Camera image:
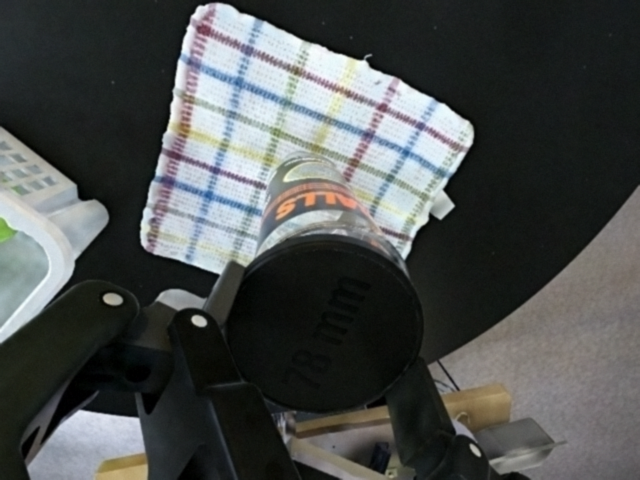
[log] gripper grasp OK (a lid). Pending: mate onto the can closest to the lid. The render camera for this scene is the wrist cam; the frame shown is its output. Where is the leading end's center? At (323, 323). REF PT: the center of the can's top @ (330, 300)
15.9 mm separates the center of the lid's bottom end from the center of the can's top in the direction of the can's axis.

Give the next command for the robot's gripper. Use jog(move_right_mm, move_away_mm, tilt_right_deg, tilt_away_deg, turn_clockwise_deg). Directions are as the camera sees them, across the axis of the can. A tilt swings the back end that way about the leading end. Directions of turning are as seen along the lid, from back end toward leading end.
jog(5.0, 0.0, 3, 4, 0)
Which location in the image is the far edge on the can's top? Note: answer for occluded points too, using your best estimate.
(342, 362)
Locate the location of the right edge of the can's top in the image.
(411, 284)
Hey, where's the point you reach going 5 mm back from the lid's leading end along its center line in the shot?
(323, 331)
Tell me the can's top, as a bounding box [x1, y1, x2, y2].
[247, 223, 409, 364]
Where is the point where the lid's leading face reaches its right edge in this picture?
(418, 307)
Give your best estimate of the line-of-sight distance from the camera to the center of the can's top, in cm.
15.8 cm
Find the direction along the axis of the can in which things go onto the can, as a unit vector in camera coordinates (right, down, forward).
[-0.10, -0.39, 0.91]
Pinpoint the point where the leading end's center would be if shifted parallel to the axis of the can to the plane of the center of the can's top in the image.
(319, 302)
